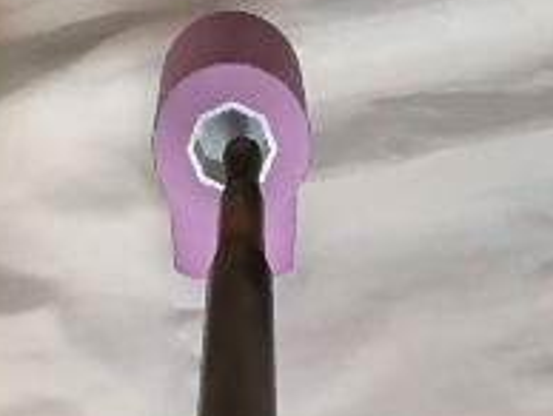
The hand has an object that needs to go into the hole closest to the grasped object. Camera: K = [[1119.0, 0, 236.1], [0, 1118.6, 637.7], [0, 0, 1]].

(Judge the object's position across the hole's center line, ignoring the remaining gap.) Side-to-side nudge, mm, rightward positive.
-2 mm
